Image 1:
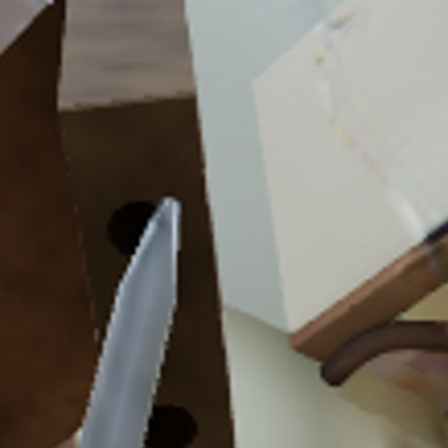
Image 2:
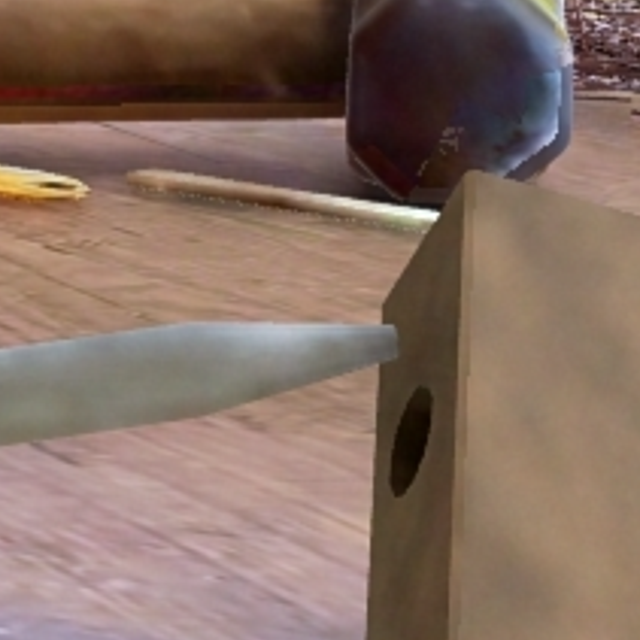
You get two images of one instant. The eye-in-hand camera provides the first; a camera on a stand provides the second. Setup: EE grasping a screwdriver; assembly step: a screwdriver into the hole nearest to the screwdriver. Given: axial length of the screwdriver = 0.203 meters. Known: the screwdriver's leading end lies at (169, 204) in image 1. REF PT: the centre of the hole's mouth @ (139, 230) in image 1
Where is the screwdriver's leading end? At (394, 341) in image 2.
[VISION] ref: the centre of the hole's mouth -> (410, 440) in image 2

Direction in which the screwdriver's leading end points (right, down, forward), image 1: [0.28, -0.78, 0.56]
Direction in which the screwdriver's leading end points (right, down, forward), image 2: [0.96, -0.16, 0.22]

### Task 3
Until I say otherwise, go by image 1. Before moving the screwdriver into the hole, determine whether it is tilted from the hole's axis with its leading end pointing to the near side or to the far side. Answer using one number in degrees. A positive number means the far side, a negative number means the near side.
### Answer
-18.2
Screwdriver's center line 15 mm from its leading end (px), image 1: (139, 318)
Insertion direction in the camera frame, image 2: [0.93, 0.22, 0.29]

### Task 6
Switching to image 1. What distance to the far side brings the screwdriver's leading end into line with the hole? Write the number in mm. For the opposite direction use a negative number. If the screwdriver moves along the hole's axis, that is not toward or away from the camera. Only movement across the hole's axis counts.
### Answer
4.3

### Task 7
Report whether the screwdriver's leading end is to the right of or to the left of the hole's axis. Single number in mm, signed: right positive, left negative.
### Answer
3.1
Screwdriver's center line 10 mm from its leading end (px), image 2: (226, 365)
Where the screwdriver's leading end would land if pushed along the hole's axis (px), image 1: (168, 193)
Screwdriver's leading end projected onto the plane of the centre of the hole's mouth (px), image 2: (434, 352)

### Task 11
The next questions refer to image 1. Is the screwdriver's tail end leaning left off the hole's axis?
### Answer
Yes

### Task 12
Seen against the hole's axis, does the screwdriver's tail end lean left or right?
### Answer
Left
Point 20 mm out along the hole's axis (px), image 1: (141, 336)
